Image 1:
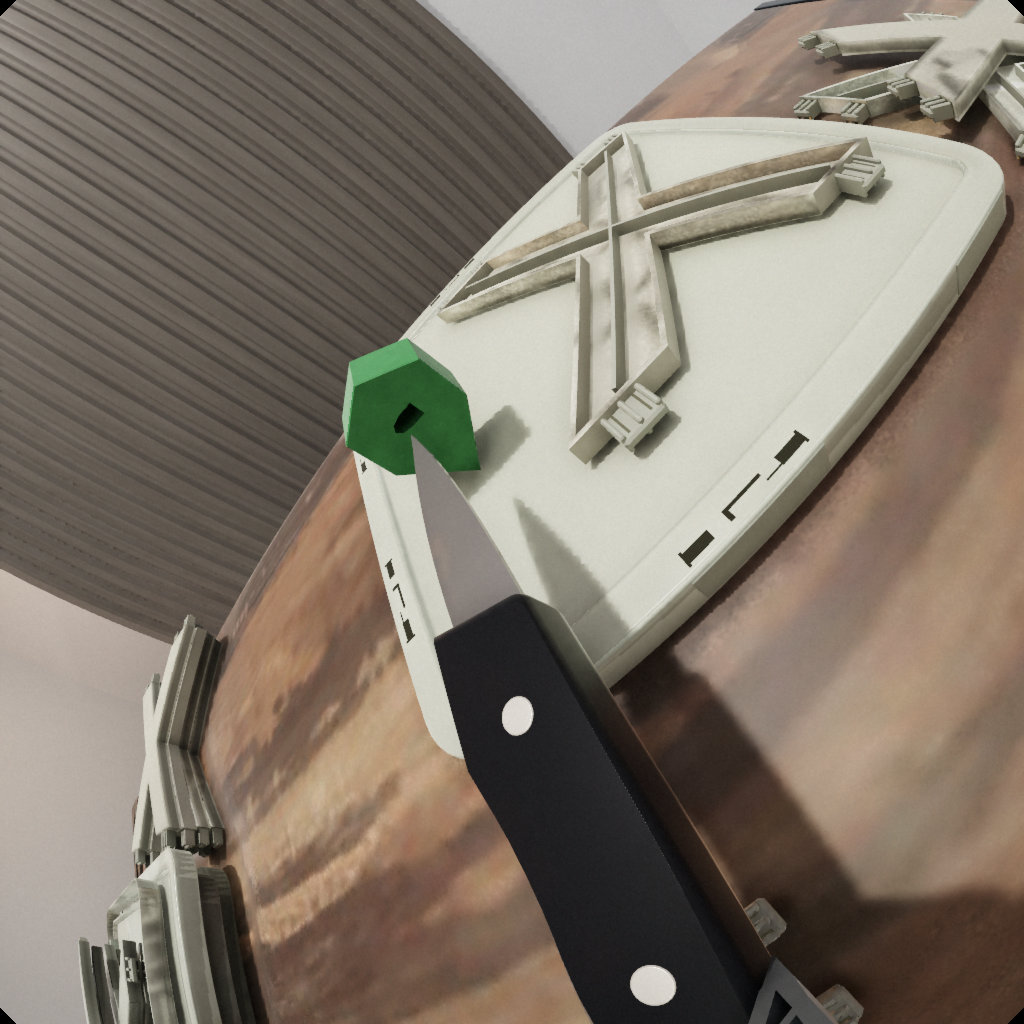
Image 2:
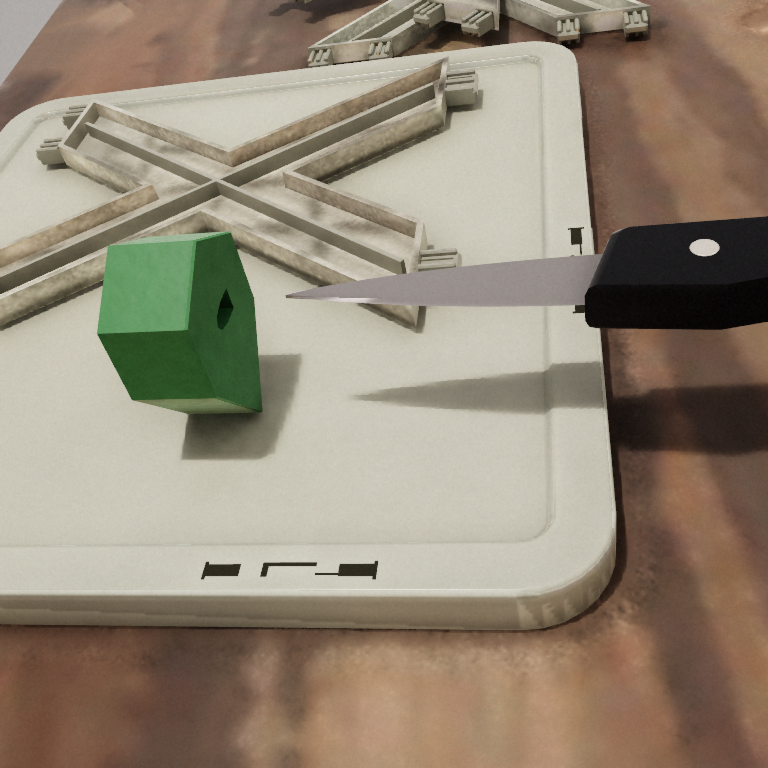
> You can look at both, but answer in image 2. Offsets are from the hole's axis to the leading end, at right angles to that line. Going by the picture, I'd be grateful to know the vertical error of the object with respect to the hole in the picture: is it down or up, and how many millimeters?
Up, 3 mm
